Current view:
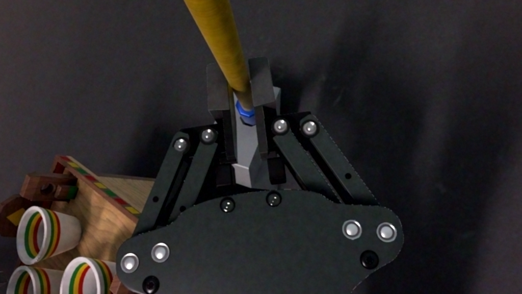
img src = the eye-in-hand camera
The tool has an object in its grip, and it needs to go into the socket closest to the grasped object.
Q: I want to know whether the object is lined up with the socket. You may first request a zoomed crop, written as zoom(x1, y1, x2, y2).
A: zoom(180, 50, 300, 170)
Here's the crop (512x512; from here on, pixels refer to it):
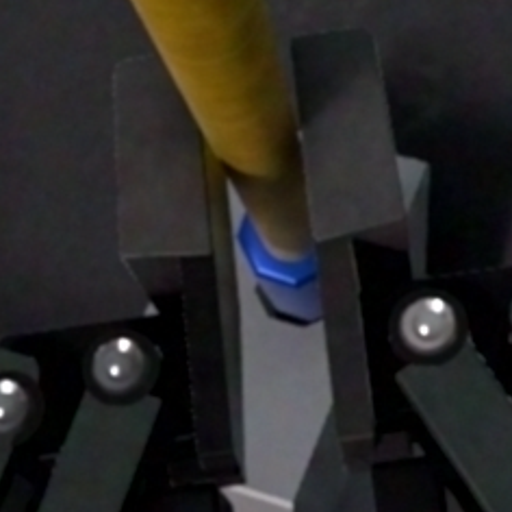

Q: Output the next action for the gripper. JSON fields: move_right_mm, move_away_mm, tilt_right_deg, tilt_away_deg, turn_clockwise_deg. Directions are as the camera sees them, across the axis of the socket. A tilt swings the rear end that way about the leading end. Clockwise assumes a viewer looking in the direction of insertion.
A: {"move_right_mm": -1.3, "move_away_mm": 8.0, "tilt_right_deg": 2, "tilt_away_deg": 25, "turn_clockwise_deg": 0}
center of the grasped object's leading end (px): (308, 274)
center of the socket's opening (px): (301, 286)
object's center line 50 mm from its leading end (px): (287, 219)
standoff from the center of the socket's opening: 16 mm
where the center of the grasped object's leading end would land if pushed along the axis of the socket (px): (313, 325)
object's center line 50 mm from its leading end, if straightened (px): (288, 58)
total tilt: 25 degrees
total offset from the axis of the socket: 8 mm
